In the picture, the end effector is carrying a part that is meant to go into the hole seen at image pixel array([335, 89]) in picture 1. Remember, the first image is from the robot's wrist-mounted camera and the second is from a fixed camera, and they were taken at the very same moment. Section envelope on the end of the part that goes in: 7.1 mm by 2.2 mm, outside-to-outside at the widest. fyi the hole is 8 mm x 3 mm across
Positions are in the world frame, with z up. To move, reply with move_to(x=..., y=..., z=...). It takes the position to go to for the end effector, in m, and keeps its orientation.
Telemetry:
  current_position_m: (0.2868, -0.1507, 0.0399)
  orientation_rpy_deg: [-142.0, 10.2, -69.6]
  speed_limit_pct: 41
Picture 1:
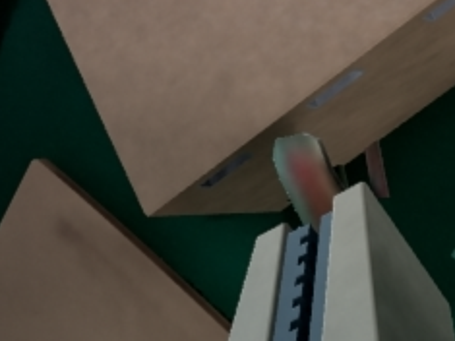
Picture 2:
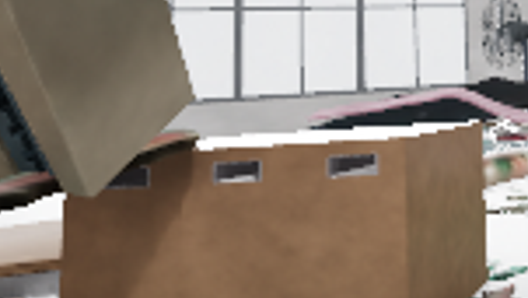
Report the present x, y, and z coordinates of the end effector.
(0.2868, -0.1507, 0.0399)
